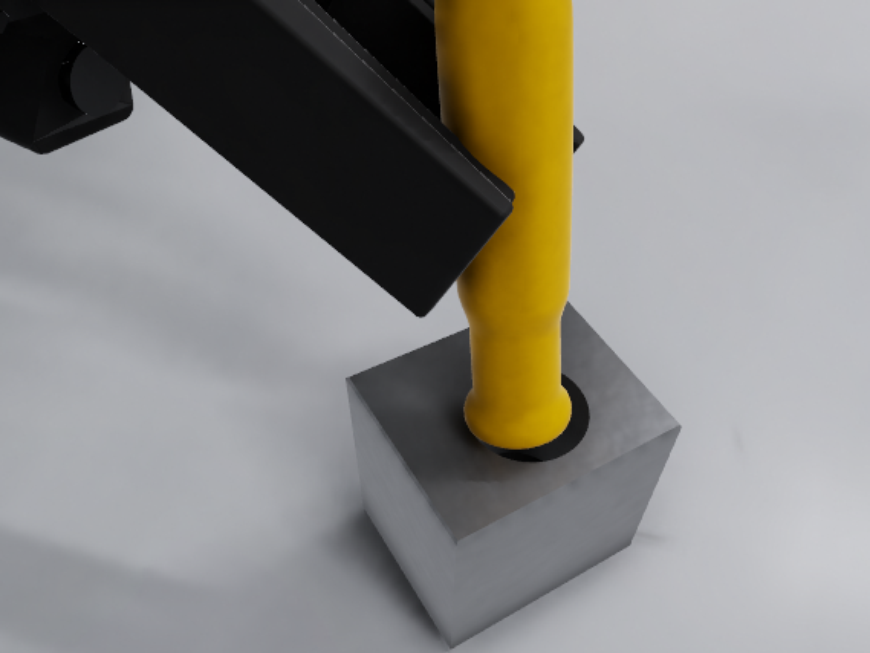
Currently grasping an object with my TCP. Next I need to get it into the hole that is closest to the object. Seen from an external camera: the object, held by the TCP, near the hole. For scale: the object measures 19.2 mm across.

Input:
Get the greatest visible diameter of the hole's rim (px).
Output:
125

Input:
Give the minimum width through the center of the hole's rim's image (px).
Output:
98

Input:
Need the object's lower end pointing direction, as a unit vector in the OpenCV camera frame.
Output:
[0.04, 0.76, 0.65]

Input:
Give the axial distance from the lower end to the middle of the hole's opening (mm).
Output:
2.4

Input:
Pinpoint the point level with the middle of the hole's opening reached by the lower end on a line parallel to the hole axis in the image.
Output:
x=516, y=426

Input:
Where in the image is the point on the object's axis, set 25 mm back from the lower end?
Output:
x=513, y=297

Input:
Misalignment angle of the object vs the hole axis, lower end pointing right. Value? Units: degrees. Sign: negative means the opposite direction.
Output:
8

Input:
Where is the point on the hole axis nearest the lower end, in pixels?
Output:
x=529, y=402

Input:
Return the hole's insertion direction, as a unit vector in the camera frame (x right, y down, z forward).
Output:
[-0.08, 0.57, 0.82]

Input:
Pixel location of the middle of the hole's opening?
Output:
x=527, y=410

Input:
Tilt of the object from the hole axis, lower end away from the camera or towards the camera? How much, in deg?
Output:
14 degrees towards

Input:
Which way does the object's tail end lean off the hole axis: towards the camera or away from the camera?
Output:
away

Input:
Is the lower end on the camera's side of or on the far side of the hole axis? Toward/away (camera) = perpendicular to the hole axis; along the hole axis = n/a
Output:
camera's side

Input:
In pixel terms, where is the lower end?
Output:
x=517, y=418

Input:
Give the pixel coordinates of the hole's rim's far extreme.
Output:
x=534, y=363

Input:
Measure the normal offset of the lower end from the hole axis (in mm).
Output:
4.3
